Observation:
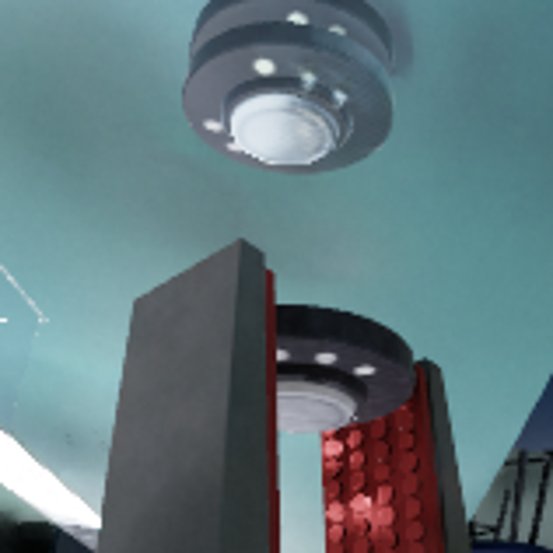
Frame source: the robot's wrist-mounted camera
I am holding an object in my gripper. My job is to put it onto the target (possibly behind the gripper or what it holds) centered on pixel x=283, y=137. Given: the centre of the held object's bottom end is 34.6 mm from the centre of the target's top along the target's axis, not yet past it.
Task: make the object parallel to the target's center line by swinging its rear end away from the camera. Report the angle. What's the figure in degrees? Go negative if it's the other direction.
3
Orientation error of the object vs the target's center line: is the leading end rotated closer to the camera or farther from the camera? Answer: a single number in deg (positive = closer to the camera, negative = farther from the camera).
-3
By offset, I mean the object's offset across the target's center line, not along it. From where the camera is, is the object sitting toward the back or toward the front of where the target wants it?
back
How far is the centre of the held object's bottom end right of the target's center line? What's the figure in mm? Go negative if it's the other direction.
6.7
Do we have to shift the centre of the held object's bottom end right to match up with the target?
no
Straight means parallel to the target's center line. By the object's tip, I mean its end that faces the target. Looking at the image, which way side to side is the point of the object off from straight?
Left
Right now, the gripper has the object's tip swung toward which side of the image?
Left
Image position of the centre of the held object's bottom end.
(299, 357)
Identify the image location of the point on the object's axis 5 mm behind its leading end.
(297, 386)
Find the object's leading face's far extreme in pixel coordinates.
(292, 400)
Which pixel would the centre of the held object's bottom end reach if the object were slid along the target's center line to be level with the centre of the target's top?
(318, 175)
